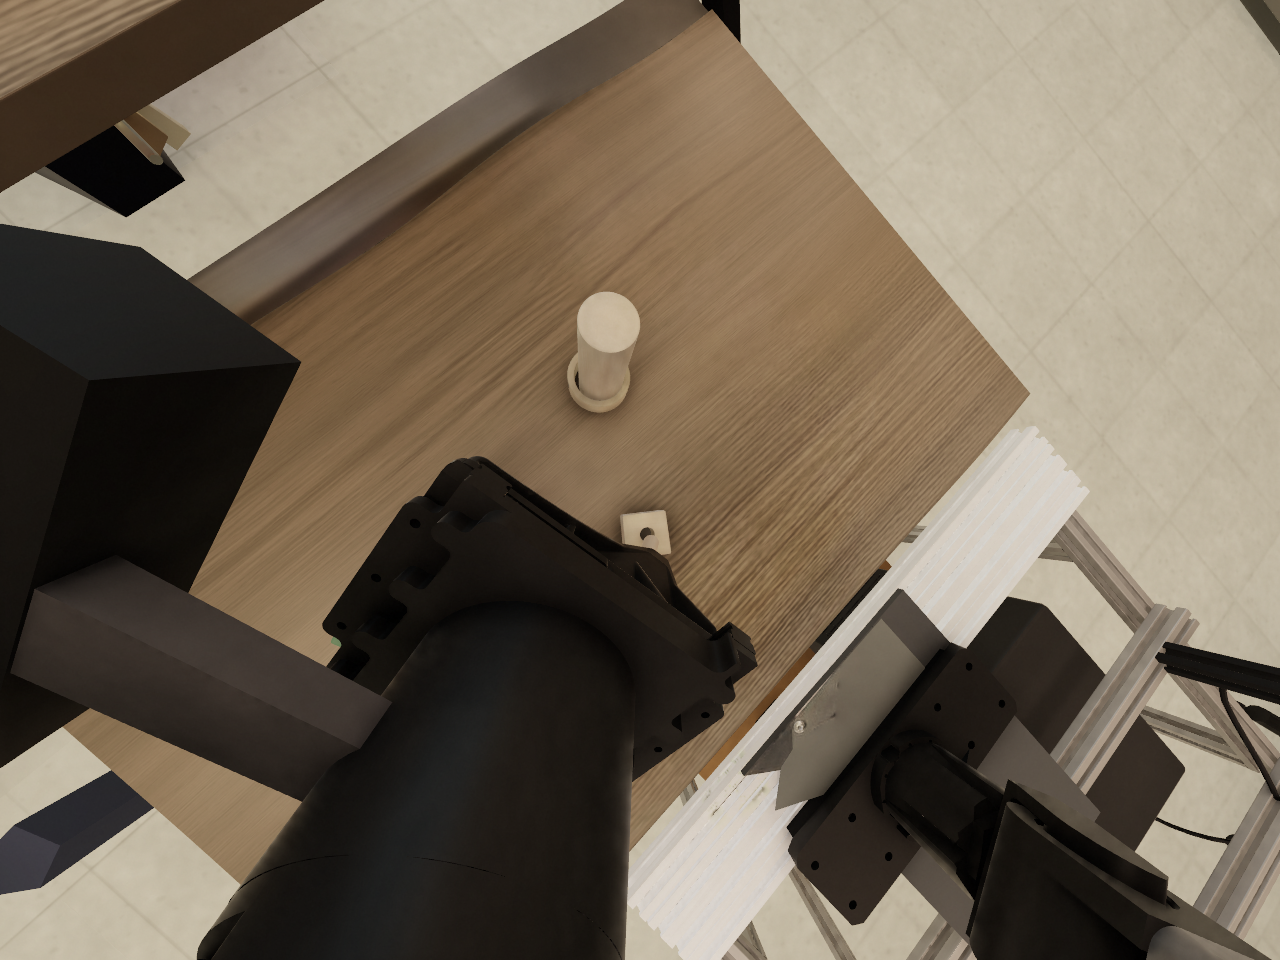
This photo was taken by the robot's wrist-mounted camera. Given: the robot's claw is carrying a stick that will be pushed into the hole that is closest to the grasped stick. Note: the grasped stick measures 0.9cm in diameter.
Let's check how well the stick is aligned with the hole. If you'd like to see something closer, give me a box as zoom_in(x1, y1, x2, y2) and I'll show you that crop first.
zoom_in(590, 490, 690, 590)
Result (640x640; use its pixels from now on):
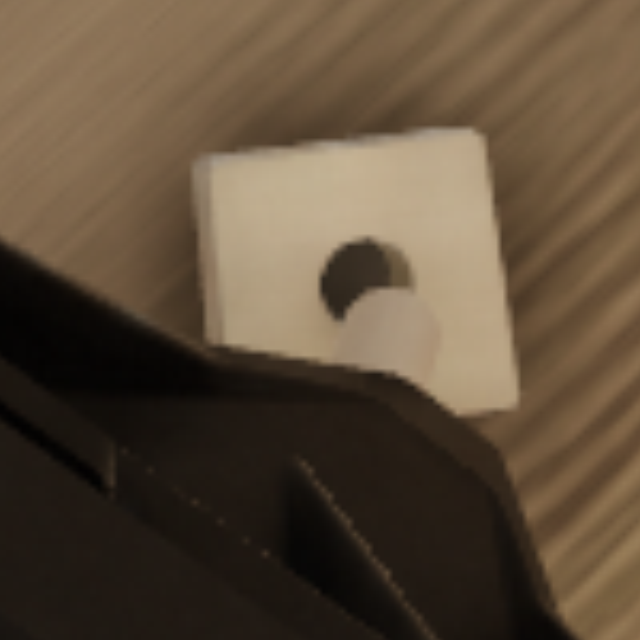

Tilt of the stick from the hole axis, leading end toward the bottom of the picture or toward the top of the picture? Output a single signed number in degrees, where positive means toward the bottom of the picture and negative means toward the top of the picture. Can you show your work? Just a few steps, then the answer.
Leading end at (392, 331)
10 mm back along its center line: (377, 378)
If it were straight, that would be at (413, 342)
The difference has a component of 36.0 px toward the bottom of the picture
At about 11.57 px/mm, that's 36.0 / 11.57 = 3.1 mm
Its rear end leans asin(3.1 / 10) = 18° that way, so its leading end points toward the top of the picture
Final answer: -18

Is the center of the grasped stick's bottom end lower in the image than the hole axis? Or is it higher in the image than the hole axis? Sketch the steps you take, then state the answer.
Leading end at (392, 331), hole at (367, 285)
Gap along the axis ≈ 26.3 mm
Pushed straight in, it lands at (346, 306)
Its miss has a component of 21.3 px toward the bottom of the picture
Scale that way ≈ 9.86 px/mm
Offset = 21.3 / 9.86 = 2.2 mm
Final answer: lower

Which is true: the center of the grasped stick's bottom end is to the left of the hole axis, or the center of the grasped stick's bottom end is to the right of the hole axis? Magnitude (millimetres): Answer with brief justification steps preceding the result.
Leading end at (392, 331), hole at (367, 285)
Gap along the axis ≈ 26.3 mm
Pushed straight in, it lands at (346, 306)
Its miss has a component of 21.6 px left
Scale that way ≈ 9.65 px/mm
Offset = 21.6 / 9.65 = 2.2 mm
Final answer: left, 2.2 mm
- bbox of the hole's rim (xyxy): [321, 238, 413, 332]
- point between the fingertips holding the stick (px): (393, 461)
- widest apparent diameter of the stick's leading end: 99 px
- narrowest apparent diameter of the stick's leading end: 90 px
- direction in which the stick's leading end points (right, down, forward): [0.16, -0.25, 0.95]
